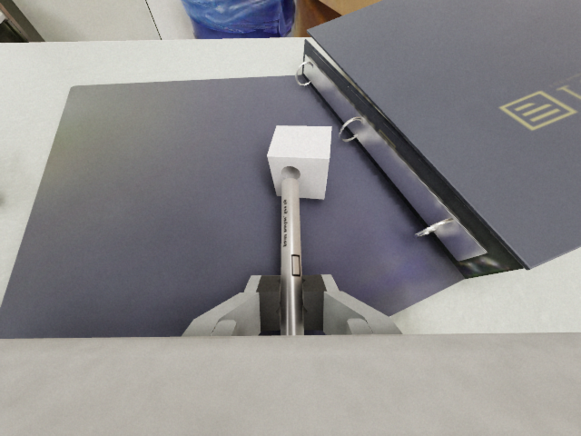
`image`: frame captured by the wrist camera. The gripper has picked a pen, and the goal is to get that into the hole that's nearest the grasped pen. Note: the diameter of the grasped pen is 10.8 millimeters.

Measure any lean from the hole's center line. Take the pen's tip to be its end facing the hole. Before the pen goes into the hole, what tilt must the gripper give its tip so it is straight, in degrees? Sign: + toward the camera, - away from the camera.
-3°
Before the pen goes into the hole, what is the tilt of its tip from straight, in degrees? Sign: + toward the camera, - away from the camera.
+3°
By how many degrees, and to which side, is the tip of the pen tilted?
10° to the left
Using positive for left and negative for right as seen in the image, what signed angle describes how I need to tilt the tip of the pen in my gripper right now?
-10°
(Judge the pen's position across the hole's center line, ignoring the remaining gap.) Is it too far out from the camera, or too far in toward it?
Too far out from the camera, 2.1 mm.
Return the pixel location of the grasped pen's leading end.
[290, 182]
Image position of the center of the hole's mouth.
[290, 173]
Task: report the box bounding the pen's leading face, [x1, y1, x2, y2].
[281, 176, 298, 187]
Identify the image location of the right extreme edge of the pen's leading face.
[298, 182]
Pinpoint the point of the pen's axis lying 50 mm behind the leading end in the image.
[291, 259]
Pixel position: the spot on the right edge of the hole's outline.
[300, 175]
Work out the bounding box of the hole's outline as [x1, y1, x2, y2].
[281, 166, 300, 180]
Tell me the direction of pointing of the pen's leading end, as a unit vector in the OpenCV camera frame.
[-0.01, -0.90, 0.44]
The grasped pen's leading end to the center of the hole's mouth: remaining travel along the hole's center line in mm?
5.5 mm
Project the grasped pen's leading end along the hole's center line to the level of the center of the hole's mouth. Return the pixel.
[291, 176]
